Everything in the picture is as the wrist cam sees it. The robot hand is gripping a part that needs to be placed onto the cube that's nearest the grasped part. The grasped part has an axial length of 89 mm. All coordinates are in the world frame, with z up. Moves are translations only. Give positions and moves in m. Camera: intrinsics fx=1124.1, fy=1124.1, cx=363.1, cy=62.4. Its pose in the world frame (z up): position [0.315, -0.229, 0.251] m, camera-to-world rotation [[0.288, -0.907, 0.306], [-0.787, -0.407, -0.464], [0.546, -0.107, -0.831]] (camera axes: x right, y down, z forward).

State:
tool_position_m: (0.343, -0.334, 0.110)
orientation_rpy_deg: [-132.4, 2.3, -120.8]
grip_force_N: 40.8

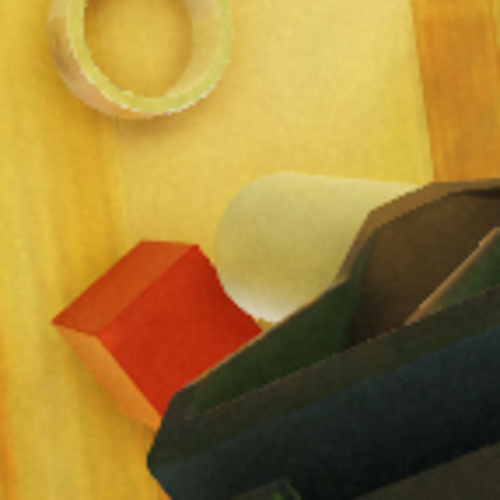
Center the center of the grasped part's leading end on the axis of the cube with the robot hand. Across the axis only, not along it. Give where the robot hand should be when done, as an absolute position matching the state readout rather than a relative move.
(0.321, -0.332, 0.110)

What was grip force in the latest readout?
40.8 N
